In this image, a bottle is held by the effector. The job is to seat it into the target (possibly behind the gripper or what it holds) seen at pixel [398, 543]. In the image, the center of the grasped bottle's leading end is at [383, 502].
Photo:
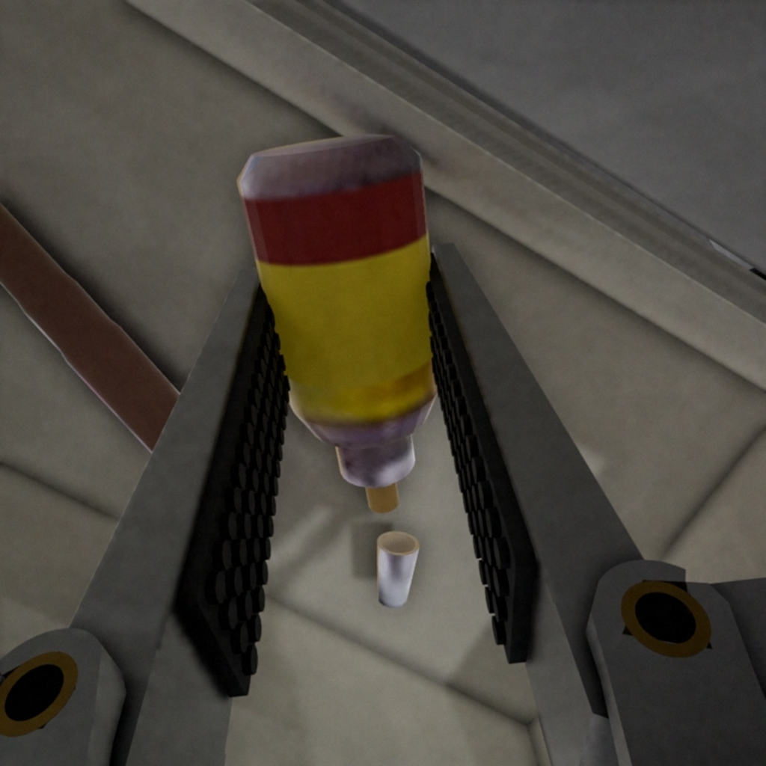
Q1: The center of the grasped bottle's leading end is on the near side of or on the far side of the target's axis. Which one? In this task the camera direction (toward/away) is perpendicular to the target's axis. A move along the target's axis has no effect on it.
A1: Near side

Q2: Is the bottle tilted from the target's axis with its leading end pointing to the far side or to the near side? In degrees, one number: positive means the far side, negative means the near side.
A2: 12

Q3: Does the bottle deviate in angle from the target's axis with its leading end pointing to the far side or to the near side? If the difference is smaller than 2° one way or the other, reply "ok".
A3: Far side

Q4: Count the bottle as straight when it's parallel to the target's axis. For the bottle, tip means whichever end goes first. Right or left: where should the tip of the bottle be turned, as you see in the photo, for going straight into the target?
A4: left

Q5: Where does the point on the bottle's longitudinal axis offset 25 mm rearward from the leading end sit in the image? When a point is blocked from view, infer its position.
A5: [369, 414]

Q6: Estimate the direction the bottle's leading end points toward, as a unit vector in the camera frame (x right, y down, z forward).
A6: [0.13, 0.88, 0.46]

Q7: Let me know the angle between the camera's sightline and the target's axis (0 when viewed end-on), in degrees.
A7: 58

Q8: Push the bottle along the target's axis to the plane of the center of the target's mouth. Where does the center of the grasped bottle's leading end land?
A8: [379, 546]

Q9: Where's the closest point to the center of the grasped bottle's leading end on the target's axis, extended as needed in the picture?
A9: [403, 500]

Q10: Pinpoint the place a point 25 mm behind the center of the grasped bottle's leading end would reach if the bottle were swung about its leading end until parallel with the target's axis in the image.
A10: [393, 405]
